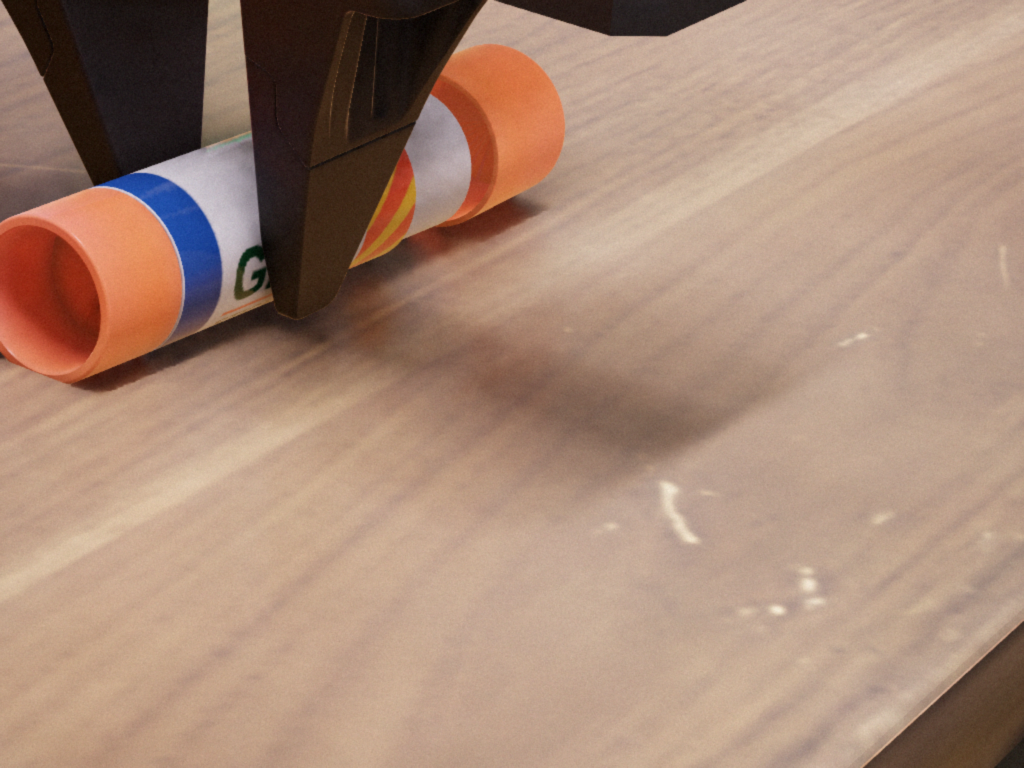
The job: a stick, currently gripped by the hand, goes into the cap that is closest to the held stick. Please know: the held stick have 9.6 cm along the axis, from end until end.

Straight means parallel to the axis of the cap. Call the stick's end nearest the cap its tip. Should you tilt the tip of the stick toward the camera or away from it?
away
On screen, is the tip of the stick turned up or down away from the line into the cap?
down
